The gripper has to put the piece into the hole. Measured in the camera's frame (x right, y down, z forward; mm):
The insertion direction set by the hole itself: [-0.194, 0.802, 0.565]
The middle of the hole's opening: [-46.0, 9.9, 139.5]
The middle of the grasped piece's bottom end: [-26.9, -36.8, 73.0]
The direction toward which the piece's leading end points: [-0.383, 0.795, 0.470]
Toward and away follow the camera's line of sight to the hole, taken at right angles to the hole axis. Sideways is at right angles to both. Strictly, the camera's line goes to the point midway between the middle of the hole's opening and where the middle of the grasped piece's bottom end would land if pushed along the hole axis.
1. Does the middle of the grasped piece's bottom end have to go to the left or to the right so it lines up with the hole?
Right
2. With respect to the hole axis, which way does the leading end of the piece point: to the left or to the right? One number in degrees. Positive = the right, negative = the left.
-12
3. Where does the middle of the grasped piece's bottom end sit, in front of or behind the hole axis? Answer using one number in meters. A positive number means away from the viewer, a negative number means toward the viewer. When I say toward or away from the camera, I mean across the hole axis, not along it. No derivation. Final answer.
-0.0275
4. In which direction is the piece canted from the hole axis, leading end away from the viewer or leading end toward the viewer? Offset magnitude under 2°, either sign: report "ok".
ok
